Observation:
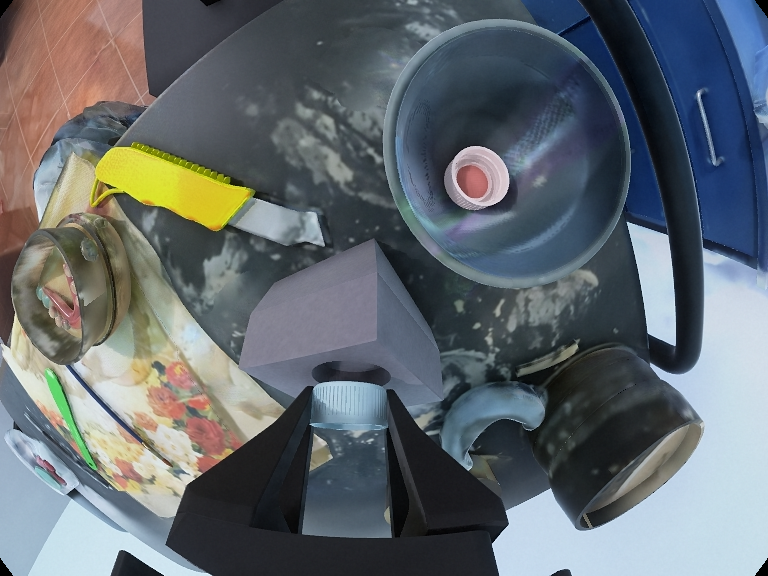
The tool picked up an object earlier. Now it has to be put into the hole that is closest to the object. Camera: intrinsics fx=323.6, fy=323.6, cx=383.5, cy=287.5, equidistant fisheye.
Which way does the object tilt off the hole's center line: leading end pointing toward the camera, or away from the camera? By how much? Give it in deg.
8° toward
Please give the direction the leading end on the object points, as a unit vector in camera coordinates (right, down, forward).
[0.00, -0.87, 0.50]
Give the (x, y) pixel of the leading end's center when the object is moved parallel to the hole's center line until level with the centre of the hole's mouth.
[350, 377]
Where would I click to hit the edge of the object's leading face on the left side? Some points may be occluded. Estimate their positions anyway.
[313, 387]
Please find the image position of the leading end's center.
[349, 389]
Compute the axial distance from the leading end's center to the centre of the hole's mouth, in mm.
5.4
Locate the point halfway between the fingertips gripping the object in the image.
[349, 398]
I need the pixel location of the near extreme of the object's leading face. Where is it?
[350, 380]
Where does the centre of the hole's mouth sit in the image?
[350, 377]
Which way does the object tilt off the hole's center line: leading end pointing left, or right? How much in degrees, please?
1° left
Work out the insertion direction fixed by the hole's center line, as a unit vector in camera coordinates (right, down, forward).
[-0.01, -0.79, 0.61]
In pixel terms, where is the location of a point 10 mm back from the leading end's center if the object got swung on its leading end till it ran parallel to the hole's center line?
[348, 412]
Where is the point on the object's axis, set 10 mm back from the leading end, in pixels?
[349, 412]
